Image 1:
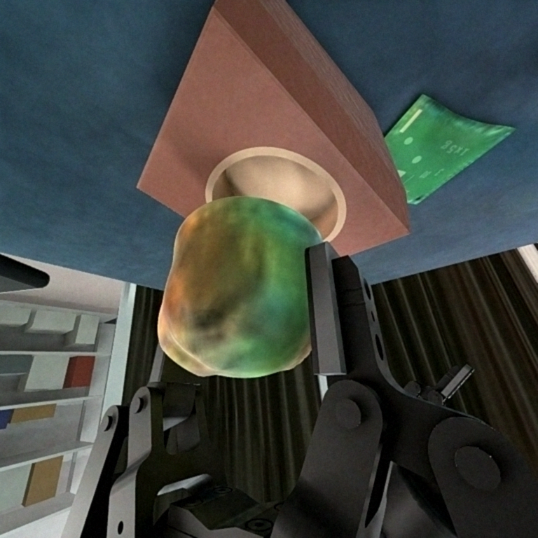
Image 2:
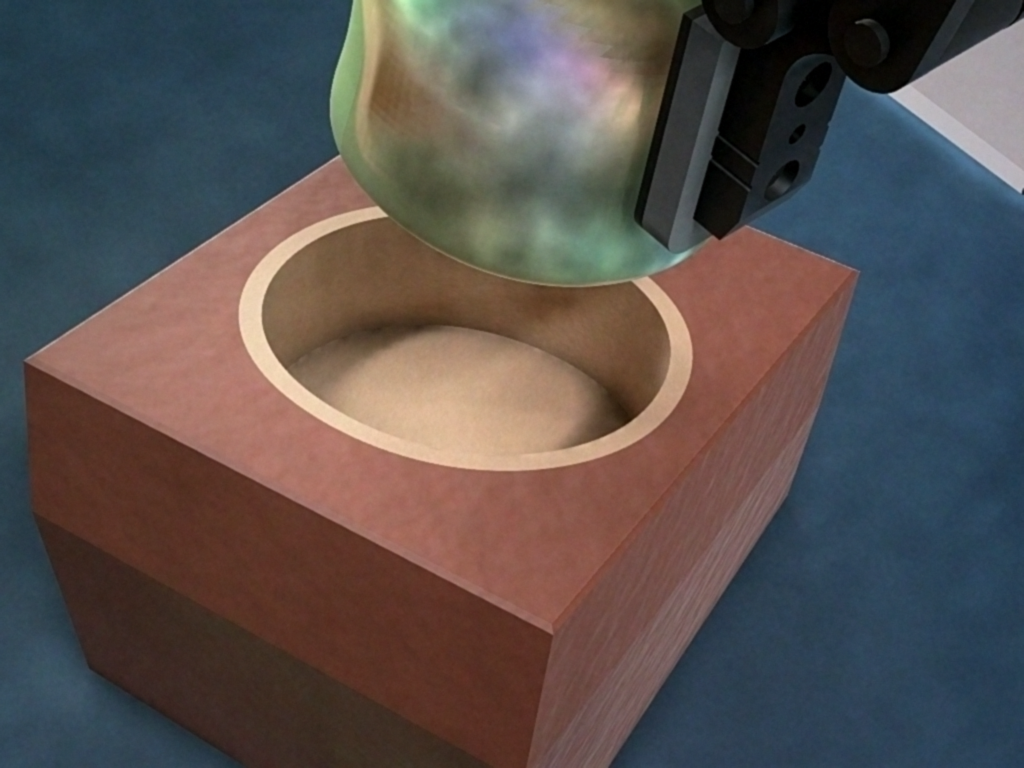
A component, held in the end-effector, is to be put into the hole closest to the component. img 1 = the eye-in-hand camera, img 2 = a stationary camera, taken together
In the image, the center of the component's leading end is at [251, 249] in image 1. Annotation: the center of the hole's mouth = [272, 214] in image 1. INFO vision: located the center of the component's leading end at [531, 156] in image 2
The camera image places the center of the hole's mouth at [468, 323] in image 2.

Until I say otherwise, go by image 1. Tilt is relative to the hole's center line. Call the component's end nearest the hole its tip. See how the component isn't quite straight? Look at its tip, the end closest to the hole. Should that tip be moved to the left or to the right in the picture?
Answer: Right
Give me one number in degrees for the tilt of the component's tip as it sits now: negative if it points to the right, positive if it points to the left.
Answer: +8°
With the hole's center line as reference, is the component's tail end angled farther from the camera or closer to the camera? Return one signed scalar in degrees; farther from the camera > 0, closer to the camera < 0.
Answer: -4
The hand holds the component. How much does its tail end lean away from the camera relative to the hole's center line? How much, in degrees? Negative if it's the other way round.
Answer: -4
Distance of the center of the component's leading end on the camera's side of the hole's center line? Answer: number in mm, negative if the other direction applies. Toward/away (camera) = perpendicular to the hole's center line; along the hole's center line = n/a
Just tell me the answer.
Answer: 6
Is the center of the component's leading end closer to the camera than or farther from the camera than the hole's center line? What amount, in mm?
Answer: closer, 6 mm
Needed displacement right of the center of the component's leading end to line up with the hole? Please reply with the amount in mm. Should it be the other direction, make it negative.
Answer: 5
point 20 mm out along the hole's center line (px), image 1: [264, 244]
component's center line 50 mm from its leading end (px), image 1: [234, 374]
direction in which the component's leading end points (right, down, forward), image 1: [0.06, -0.83, 0.55]
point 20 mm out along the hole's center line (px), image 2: [483, 217]
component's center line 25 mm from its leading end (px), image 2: [567, 19]
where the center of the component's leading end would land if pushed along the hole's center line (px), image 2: [507, 310]
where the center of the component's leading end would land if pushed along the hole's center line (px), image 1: [265, 203]
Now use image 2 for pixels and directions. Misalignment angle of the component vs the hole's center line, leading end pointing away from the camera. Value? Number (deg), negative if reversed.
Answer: 8
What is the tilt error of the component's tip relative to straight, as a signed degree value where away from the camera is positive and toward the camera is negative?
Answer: +8°
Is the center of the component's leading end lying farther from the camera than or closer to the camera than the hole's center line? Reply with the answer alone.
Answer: farther
